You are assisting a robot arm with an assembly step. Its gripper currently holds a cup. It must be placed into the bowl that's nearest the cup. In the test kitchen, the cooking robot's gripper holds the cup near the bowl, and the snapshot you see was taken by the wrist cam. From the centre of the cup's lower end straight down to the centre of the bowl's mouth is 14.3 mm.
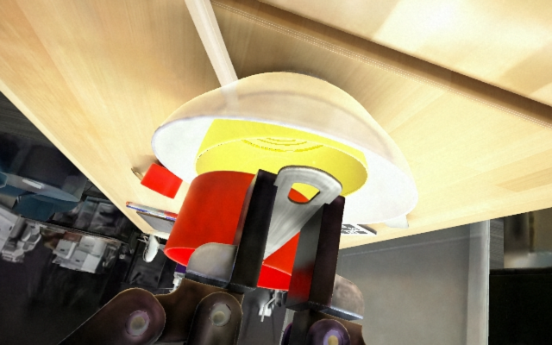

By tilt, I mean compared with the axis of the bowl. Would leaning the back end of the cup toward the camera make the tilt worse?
Yes

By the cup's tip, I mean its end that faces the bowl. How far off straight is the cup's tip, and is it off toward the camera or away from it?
6°, away from the camera

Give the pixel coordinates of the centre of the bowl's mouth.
(279, 185)

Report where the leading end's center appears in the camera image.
(254, 199)

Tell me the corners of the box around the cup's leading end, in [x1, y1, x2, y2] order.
[193, 168, 315, 223]

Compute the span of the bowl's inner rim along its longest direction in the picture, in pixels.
263

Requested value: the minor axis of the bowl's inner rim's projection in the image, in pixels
88

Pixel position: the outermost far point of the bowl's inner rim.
(270, 213)

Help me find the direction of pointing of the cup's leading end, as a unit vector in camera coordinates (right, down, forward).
[0.22, -0.87, 0.45]

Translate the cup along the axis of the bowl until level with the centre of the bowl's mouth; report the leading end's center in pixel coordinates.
(259, 180)
